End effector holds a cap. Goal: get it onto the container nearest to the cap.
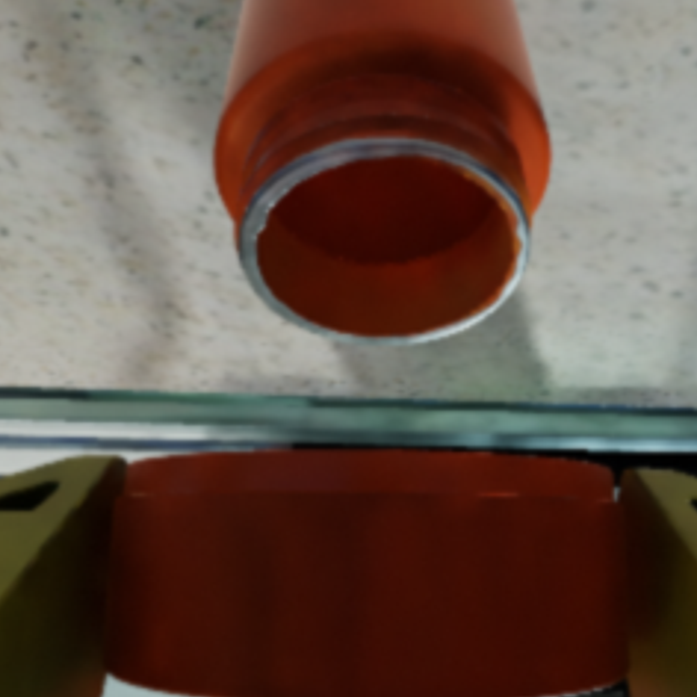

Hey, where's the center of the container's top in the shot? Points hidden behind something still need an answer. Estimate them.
(385, 257)

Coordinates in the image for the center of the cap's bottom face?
(370, 471)

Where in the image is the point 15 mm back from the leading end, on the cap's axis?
(368, 627)

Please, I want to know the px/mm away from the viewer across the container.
4.9

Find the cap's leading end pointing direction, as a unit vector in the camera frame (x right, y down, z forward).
[0.01, -0.94, 0.35]

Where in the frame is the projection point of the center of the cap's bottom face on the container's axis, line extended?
(390, 497)

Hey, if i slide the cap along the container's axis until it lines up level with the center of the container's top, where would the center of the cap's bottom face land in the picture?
(369, 229)

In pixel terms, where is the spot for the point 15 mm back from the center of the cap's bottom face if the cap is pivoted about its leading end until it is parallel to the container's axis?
(371, 616)

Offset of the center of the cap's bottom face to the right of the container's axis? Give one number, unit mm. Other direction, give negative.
-2.1

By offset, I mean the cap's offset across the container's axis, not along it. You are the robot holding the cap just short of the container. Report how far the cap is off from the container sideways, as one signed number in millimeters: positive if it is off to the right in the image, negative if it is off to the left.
-2.1 mm

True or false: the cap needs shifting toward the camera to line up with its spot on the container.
False

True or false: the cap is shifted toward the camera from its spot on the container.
True

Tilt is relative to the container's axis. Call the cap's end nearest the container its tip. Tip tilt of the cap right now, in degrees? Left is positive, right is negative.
-2°

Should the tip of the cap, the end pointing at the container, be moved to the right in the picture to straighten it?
No

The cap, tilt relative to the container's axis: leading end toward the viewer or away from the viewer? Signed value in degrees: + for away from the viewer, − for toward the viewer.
-26
